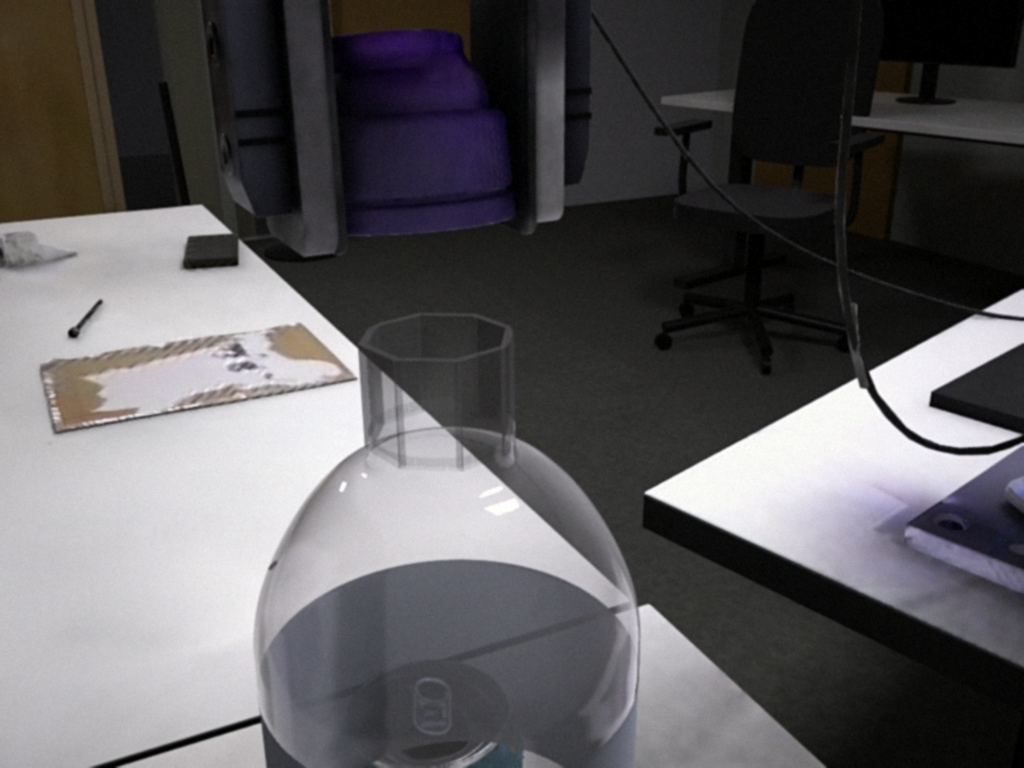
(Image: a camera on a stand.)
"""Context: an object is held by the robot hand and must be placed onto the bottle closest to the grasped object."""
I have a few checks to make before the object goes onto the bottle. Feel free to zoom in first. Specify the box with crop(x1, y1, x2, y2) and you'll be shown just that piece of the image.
crop(160, 0, 650, 490)
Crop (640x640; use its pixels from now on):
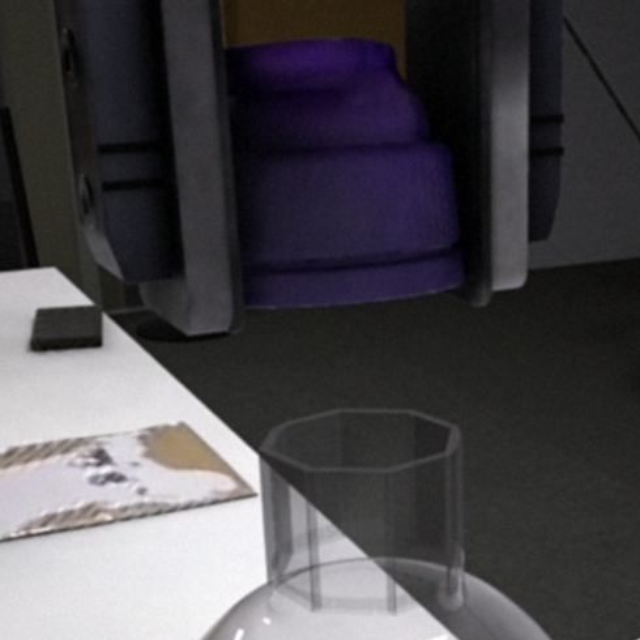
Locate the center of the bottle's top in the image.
(361, 437)
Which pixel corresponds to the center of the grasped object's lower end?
(333, 291)
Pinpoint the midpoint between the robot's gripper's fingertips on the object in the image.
(334, 302)
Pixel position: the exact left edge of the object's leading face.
(200, 302)
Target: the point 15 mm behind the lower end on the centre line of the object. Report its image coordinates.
(321, 165)
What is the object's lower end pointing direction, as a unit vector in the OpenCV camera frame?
[0.07, 0.96, 0.26]
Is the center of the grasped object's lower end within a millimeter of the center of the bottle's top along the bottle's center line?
no
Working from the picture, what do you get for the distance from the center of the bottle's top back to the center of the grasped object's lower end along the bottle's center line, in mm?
19.5
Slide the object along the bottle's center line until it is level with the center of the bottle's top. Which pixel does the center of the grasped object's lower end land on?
(340, 442)
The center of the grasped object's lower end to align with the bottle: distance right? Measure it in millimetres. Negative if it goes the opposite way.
2.8
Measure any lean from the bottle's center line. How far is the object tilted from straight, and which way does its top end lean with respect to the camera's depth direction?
7 degrees, top end away from the camera
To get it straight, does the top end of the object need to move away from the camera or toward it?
Toward
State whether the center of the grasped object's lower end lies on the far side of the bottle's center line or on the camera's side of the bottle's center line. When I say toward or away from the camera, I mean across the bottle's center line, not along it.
camera's side
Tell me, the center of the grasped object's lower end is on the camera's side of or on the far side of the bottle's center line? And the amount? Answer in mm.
1.5 mm to the camera's side
